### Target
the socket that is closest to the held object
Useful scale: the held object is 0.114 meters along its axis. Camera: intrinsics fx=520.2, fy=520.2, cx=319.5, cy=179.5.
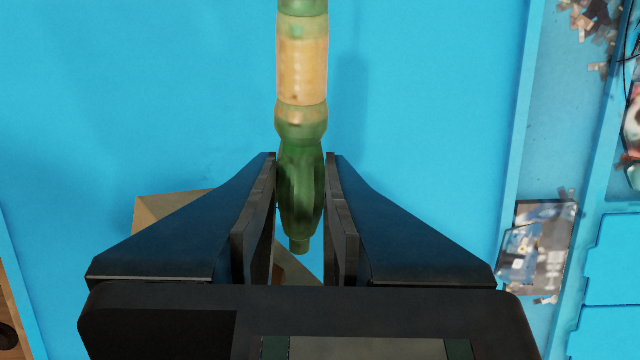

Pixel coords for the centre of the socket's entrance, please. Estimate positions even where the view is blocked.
(261, 272)

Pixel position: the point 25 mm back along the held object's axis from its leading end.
(300, 185)

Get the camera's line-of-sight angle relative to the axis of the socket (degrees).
55

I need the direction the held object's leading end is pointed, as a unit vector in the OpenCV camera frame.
[-0.03, 0.84, 0.54]

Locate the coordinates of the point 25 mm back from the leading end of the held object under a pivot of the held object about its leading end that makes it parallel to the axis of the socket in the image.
(318, 181)

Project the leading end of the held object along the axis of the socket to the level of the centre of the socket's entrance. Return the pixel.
(291, 278)

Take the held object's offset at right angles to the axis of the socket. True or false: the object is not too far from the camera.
False

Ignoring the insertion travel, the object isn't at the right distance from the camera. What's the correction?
Bring it closer to the camera.

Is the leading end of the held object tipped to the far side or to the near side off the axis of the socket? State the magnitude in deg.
9° to the far side

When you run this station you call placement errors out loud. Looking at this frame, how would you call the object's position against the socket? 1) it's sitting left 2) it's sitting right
2

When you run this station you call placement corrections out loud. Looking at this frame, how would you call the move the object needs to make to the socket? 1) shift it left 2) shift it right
1

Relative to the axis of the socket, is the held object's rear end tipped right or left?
Left

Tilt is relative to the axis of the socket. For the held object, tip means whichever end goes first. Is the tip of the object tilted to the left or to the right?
The tip is tilted to the right.
